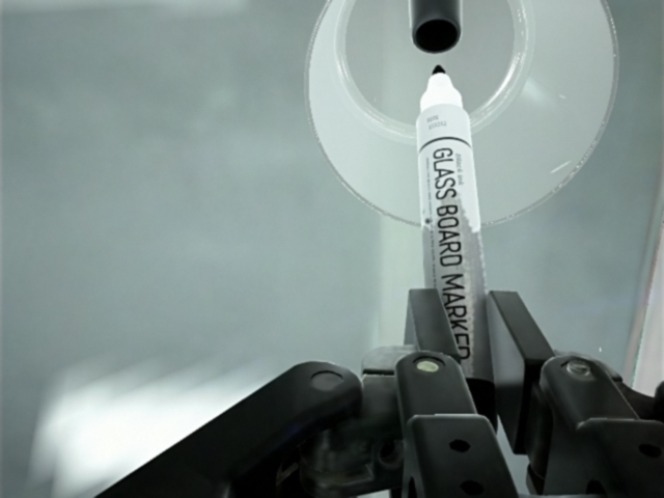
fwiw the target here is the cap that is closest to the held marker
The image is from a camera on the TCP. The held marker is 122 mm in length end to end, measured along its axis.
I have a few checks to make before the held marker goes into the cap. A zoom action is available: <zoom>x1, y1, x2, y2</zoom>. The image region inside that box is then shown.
<zoom>320, 0, 490, 170</zoom>
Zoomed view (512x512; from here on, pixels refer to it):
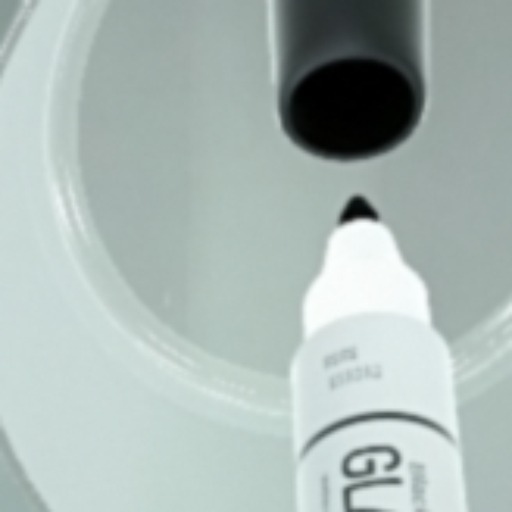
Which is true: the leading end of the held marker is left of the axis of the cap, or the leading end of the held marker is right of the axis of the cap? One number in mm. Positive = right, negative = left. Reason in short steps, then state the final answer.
Leading end at (357, 199), cap at (351, 107)
Gap along the axis ≈ 9.4 mm
Pushed straight in, it lands at (354, 136)
Its miss has a component of 2.4 px right
Scale that way ≈ 9.43 px/mm
Offset = 2.4 / 9.43 = 0.3 mm
So: 0.3
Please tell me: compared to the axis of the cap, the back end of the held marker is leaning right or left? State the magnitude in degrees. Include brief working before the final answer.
Leading end at (357, 199)
30 mm back along its center line: (373, 411)
If it were straight, that would be at (364, 420)
The difference has a component of 9.3 px right
At about 10.29 px/mm, that's 9.3 / 10.29 = 0.9 mm
Its back end leans asin(0.9 / 30) = 2° that way, so its leading end points left
So: Right, 2 degrees
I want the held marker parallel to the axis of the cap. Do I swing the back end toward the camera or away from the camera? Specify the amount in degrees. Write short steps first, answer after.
If it were straight, the held marker would be seen about 45° from end-on
It's seen about 43° from end-on
Its back end leans 45 - 43 = 2° toward the camera, so its leading end points away from the camera
So: Away, 2 degrees
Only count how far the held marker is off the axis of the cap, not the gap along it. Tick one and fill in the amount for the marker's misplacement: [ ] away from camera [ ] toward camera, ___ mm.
Away from camera, 4.1 mm
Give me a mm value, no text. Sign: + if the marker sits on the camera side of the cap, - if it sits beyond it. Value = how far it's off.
-4.1
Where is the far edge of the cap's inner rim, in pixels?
(353, 154)
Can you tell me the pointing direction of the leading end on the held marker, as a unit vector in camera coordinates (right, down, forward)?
[0.03, -0.84, 0.55]
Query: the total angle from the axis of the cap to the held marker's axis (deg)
3 degrees
